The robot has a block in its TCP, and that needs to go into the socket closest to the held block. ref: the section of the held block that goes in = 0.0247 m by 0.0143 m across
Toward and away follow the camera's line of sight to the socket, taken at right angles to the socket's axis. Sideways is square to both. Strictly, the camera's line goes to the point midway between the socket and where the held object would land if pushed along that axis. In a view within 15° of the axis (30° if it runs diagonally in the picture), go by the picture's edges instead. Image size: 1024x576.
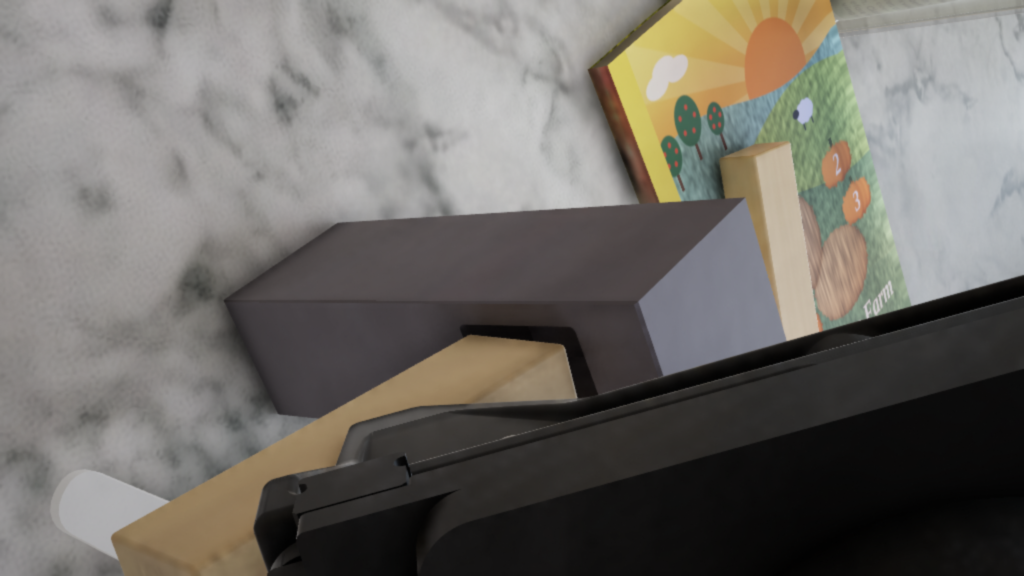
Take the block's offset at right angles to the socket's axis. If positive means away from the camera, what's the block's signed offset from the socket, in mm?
-2.0 mm
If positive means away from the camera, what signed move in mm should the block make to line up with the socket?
+2.0 mm
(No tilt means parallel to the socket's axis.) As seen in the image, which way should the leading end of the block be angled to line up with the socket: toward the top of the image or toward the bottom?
top
